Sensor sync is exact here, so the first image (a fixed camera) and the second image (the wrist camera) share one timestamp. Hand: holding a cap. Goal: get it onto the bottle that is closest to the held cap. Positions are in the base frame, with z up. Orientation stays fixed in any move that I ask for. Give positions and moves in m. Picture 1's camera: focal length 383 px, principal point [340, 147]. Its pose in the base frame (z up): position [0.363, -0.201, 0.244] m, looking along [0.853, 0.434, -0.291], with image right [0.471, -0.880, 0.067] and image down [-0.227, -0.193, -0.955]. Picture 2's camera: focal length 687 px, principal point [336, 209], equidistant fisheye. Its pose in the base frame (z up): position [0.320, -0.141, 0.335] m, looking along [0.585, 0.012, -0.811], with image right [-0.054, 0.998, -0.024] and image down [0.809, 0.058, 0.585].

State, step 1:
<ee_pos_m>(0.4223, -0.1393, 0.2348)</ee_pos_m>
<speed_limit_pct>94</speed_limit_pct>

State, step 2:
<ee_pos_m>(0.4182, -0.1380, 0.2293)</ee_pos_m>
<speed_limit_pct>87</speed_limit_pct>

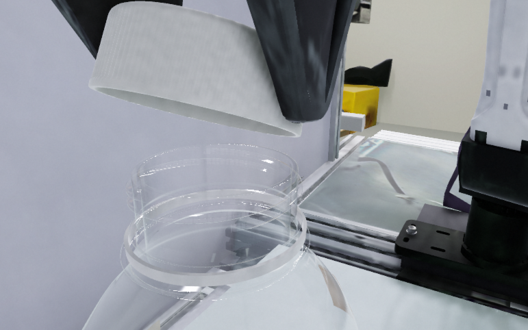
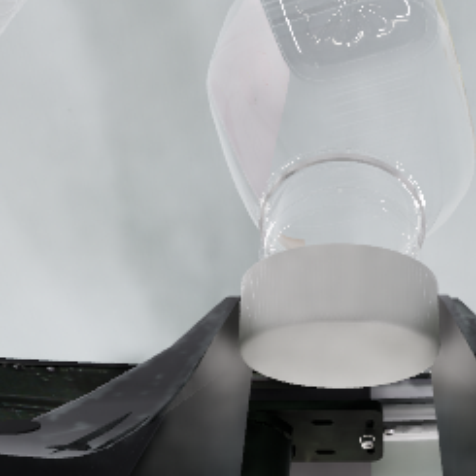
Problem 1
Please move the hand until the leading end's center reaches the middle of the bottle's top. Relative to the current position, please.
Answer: (0.0047, 0.0004, -0.0129)
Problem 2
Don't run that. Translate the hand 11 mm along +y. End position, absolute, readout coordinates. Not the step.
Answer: (0.4182, -0.1270, 0.2293)
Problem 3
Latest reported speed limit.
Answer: 87%
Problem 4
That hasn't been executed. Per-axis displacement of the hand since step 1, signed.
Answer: (-0.0041, 0.0013, -0.0055)
